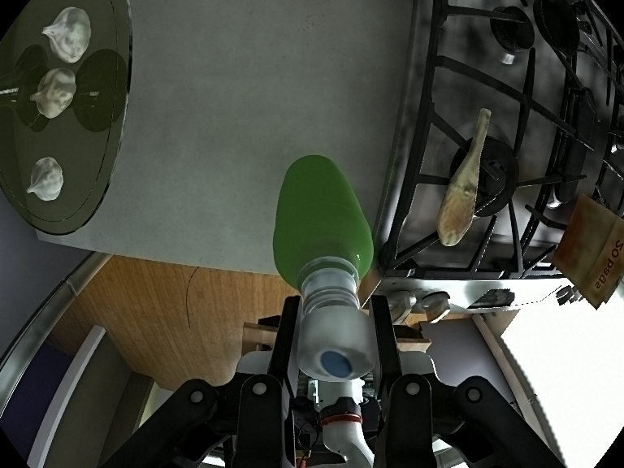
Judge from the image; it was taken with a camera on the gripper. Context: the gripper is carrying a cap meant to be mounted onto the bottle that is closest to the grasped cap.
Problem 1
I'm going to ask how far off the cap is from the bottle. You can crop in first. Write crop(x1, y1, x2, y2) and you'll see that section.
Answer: crop(250, 230, 390, 370)
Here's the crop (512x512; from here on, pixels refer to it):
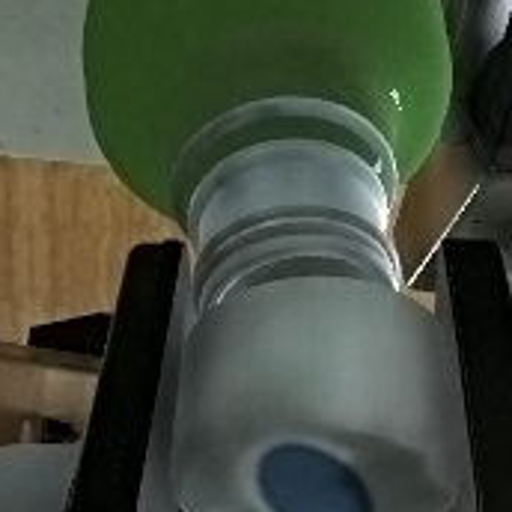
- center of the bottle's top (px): [301, 318]
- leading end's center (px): [316, 367]
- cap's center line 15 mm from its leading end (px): [316, 480]
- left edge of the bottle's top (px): [200, 329]
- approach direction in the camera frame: [-0.03, -0.49, 0.87]
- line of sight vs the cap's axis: 52°
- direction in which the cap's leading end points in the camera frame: [0.07, -0.50, 0.87]
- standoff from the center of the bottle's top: 14.8 mm
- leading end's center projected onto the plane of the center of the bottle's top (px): [304, 274]

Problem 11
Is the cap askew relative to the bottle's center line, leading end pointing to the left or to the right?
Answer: right

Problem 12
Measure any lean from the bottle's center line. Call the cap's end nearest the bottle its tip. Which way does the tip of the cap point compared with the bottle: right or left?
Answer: Right

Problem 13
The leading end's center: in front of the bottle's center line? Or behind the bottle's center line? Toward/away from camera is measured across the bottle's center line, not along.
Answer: in front

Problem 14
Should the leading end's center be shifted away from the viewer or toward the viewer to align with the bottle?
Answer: away
